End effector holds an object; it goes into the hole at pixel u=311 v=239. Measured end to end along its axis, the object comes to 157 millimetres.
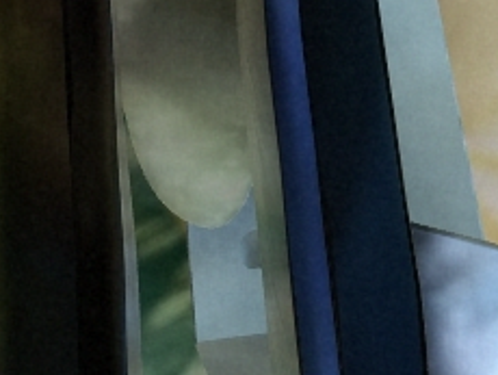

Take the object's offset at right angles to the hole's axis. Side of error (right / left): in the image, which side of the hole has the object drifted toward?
Left

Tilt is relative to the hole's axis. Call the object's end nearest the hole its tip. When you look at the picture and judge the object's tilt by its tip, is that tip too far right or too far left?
The tip is too far left.

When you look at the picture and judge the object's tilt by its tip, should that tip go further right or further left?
The tip should go further right.

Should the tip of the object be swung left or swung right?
It should be swung right.
